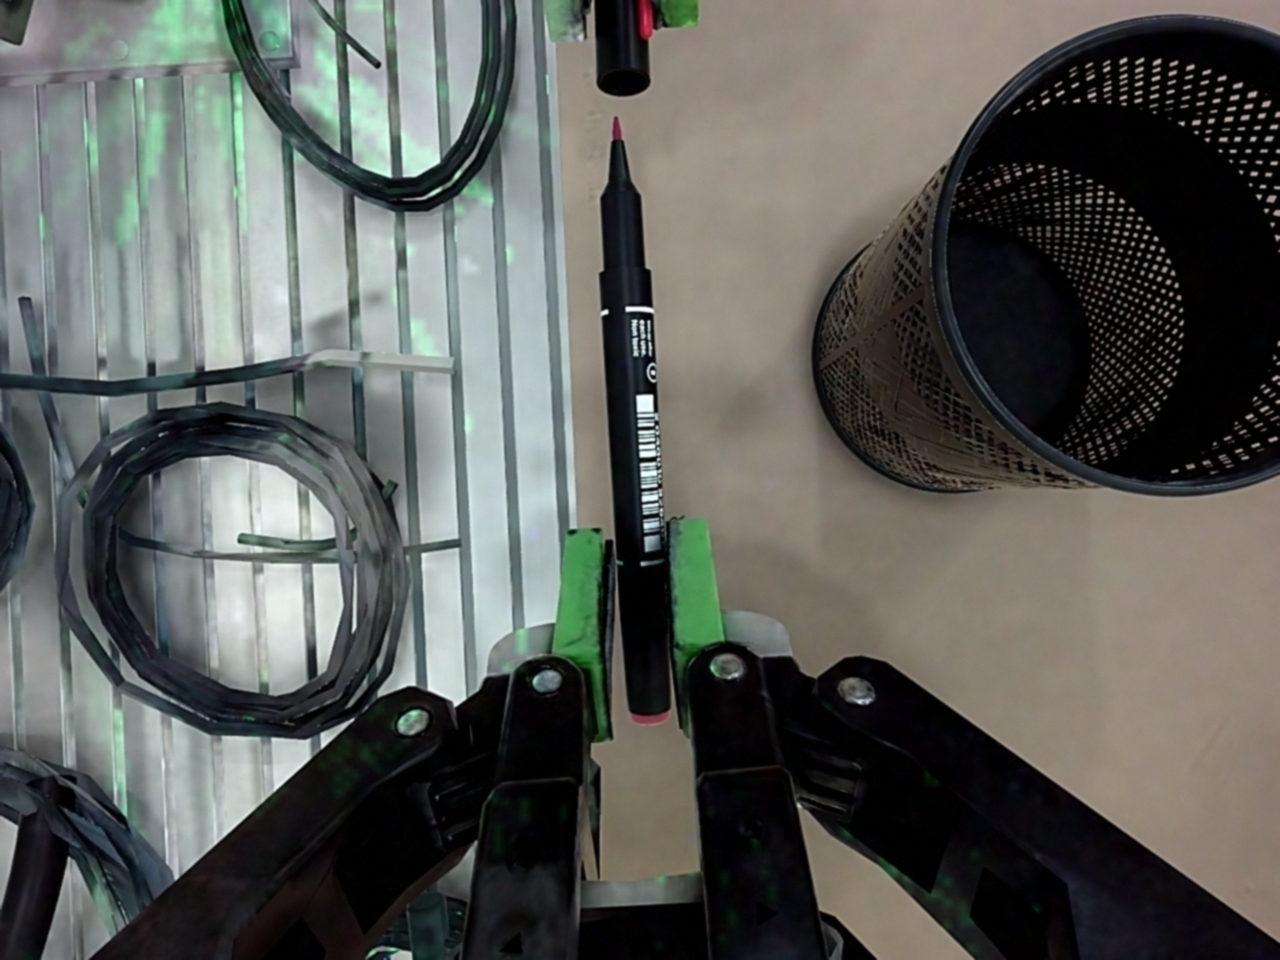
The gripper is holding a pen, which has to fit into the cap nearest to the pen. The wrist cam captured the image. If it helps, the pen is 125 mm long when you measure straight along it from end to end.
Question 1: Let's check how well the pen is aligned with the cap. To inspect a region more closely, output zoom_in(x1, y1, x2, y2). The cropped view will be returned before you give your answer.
zoom_in(520, 40, 740, 260)
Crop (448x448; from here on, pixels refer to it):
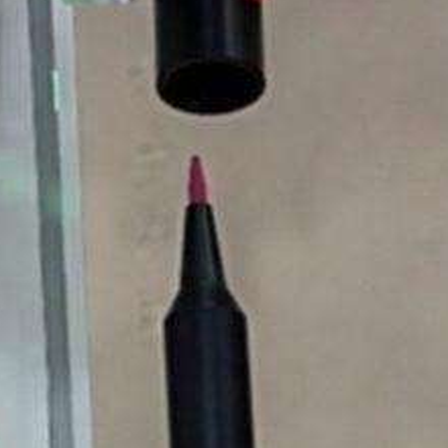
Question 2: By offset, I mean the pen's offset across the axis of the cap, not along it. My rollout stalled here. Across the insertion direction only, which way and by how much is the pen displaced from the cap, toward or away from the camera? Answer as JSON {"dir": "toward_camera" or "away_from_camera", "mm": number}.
{"dir": "away_from_camera", "mm": 1.9}
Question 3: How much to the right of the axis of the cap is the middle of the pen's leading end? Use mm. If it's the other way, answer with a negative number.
-1.8
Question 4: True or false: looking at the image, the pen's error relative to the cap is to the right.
False
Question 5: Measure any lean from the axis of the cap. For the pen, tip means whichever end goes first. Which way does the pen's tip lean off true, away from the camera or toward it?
Toward
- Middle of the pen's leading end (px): (195, 154)
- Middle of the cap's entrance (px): (210, 87)
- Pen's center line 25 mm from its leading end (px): (210, 413)
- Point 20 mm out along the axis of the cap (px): (218, 292)
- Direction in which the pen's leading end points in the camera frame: [-0.06, -1.00, -0.07]
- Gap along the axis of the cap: 5.6 mm
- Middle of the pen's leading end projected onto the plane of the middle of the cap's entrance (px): (193, 97)
